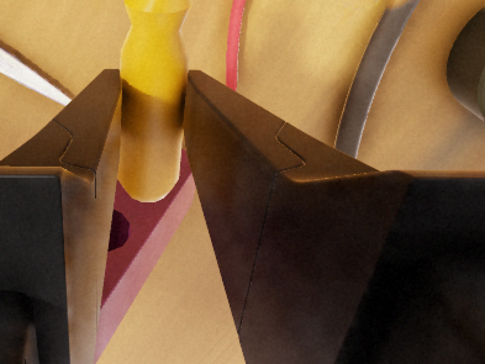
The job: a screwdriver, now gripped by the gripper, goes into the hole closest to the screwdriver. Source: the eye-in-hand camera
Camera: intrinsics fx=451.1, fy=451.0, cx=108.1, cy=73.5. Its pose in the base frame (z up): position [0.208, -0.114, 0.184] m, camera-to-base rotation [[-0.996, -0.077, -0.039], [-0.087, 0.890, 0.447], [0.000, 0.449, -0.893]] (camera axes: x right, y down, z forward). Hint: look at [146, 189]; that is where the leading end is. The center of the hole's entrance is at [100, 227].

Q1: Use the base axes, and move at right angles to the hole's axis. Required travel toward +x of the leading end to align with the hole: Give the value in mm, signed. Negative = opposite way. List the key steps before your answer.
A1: Move to the right ≈ -11.9 mm, along [-0.99, 0.00, 0.12]
Move further from the camera ≈ 6.3 mm, along [-0.12, 0.00, -0.99]
x: -11.9 × -0.99 + 6.3 × -0.12 = 11.0 mm
Final answer: +11.0
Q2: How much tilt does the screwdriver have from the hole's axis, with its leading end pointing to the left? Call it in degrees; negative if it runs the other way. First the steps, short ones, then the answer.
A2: Leading end at [146, 189]
50 mm back along its center line: [156, 21]
If it were straight, that would be at [173, 18]
The difference has a component of 17.2 px to the left
At about 4.48 px/mm, that's 17.2 / 4.48 = 3.8 mm
Its tail end leans asin(3.8 / 50) = 4° that way, so its leading end points to the right
Final answer: -4
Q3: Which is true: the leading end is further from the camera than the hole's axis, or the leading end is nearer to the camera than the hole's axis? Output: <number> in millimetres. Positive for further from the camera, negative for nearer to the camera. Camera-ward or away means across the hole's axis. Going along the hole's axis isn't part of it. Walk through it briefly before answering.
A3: Leading end at [146, 189], hole at [100, 227]
Gap along the axis ≈ 23.0 mm
Pushed straight in, it lands at [136, 249]
Its miss has a component of 15.7 px nearer to the camera
Scale that way ≈ 2.5 px/mm
Offset = 15.7 / 2.5 = 6.3 mm
Final answer: -6.3
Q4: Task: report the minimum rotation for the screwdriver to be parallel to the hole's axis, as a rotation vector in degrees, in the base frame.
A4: [3, 0, -5]
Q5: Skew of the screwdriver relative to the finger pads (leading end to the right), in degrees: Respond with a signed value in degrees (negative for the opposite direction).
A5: 0
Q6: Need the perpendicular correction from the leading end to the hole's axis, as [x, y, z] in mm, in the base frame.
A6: [11.0, 0.0, -7.7]
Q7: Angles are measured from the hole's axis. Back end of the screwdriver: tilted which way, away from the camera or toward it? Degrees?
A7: Toward the camera, 3°
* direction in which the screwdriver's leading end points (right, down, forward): [0.00, 0.87, 0.49]
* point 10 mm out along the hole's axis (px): [103, 203]
